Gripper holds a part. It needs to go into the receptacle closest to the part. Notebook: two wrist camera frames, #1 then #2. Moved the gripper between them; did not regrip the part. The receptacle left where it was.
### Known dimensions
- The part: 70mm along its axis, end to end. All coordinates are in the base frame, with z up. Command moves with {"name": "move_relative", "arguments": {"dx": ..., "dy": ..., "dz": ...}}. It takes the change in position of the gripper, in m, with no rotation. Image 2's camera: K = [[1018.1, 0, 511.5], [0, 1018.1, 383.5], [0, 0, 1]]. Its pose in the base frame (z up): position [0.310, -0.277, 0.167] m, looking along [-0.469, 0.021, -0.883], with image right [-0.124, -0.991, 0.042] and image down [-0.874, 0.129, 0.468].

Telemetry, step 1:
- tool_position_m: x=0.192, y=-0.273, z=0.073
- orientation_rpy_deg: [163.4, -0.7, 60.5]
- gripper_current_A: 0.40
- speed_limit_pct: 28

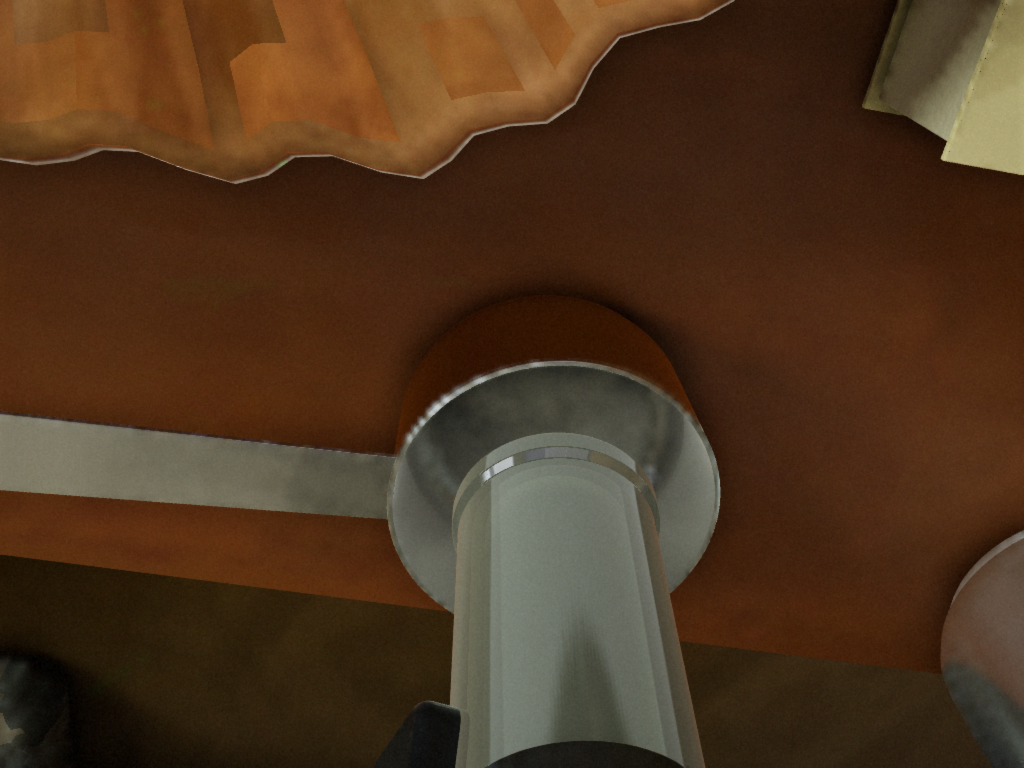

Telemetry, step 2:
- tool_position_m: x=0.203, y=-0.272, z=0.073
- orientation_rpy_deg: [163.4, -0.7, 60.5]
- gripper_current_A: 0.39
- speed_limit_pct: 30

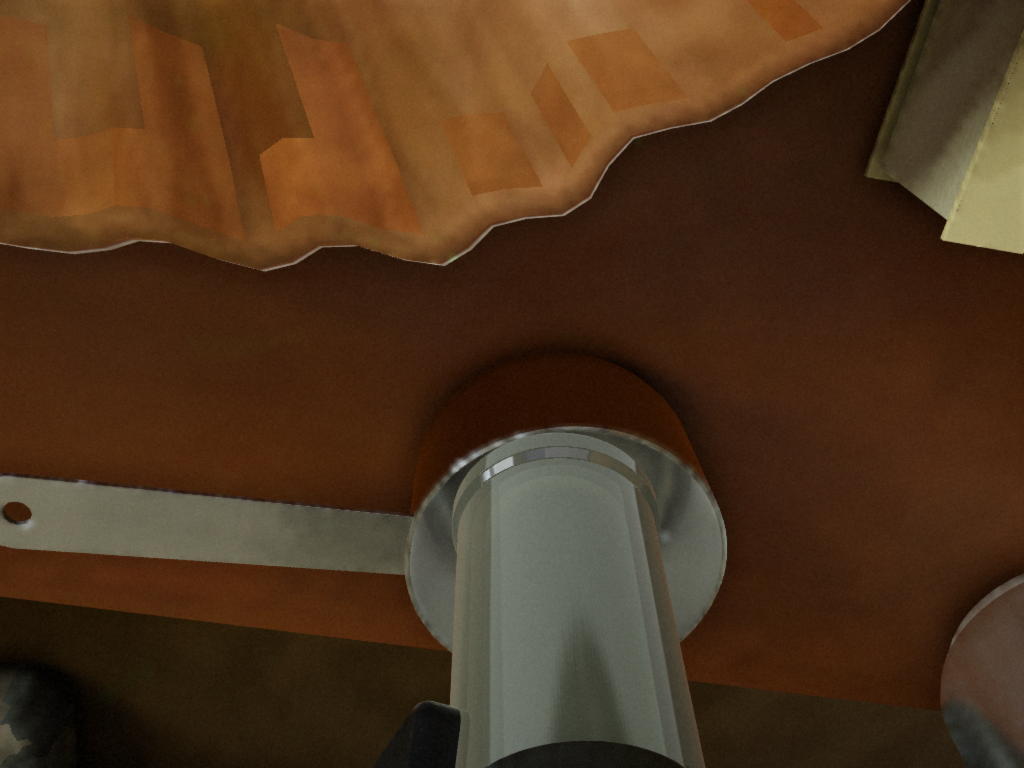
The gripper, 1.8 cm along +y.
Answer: {"name": "move_relative", "arguments": {"dx": 0.000, "dy": 0.018, "dz": 0.000}}
